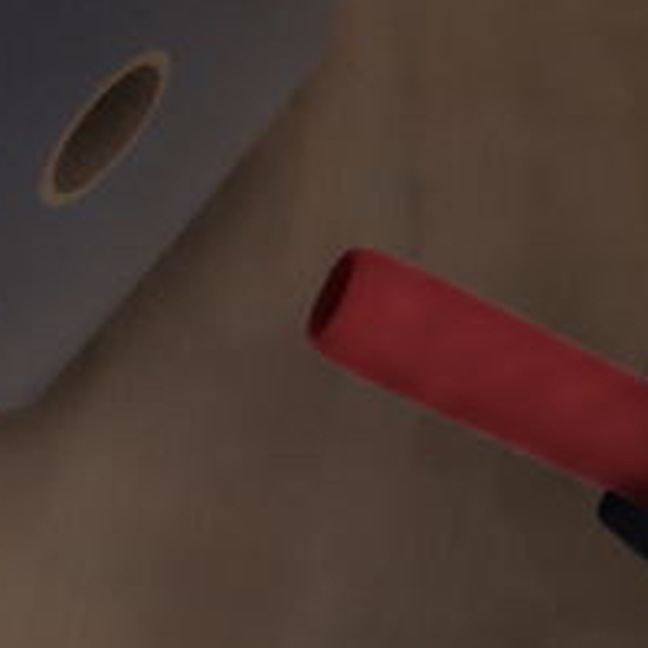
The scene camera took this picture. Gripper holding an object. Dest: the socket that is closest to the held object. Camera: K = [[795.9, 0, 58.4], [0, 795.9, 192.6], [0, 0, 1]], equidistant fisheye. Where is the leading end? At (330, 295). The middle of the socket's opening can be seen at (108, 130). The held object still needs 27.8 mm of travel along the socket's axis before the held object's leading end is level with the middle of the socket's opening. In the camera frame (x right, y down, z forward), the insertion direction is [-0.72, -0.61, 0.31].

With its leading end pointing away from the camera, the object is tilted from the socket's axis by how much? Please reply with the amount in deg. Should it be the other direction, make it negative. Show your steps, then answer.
If it were straight, the object would be seen about 91° from end-on
It's seen about 104° from end-on
Its rear end leans 104 - 91 = 13° away from the camera, so its leading end points towards the camera
Answer: -13
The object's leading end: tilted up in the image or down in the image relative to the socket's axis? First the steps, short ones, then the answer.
Leading end at (330, 295)
30 mm back along its center line: (555, 401)
If it were straight, that would be at (538, 472)
The difference has a component of 67.5 px up in the image
At about 9.32 px/mm, that's 67.5 / 9.32 = 7.2 mm
Its rear end leans asin(7.2 / 30) = 14° that way, so its leading end points down in the image
Answer: down
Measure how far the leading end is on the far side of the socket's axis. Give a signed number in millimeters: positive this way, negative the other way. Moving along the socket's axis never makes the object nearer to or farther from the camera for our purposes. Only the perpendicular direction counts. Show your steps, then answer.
Leading end at (330, 295), socket at (108, 130)
Gap along the axis ≈ 27.8 mm
Pushed straight in, it lands at (128, 132)
Its miss has a component of 17.4 px away from the camera
Scale that way ≈ 2.89 px/mm
Offset = 17.4 / 2.89 = 6.0 mm
Answer: 6.0
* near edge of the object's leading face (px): (343, 301)
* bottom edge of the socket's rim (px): (58, 193)
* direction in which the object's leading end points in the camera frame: [-0.90, -0.42, 0.13]
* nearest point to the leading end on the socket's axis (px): (323, 305)
